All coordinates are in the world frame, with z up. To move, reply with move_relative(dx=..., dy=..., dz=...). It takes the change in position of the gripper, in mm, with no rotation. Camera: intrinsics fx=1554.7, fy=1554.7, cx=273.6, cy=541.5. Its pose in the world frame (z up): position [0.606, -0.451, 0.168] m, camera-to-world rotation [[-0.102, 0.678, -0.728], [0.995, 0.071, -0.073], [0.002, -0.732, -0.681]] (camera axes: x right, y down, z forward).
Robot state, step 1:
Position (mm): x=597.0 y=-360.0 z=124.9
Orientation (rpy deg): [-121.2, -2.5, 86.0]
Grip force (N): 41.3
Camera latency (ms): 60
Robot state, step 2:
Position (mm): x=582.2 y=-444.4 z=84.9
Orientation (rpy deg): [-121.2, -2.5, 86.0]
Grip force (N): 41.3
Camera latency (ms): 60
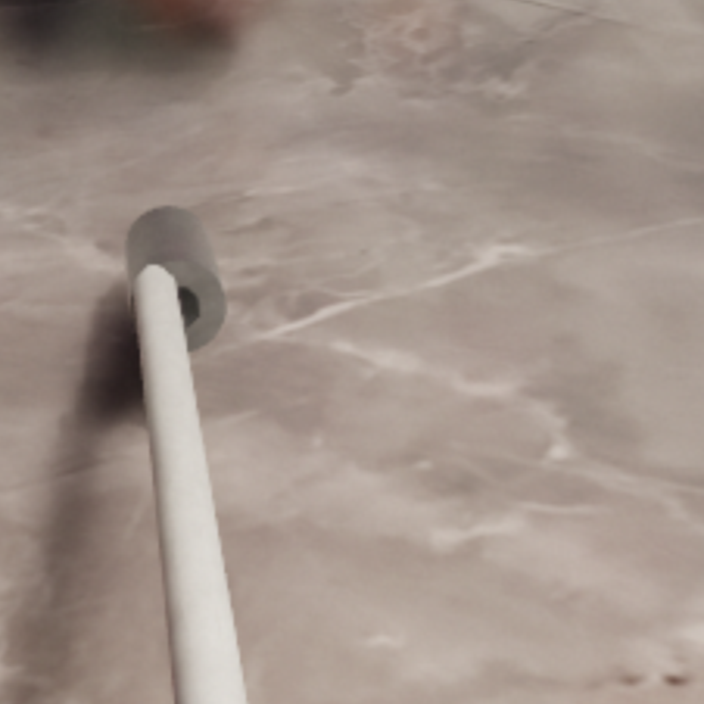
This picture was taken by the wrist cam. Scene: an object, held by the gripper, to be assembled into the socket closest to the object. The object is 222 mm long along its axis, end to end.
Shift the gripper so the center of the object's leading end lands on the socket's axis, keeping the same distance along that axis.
move_relative(dx=1.2, dy=4.1, dz=-6.5)

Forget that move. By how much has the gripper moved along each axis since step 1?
x=-14.8 y=-84.4 z=-40.0

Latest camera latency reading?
60 ms
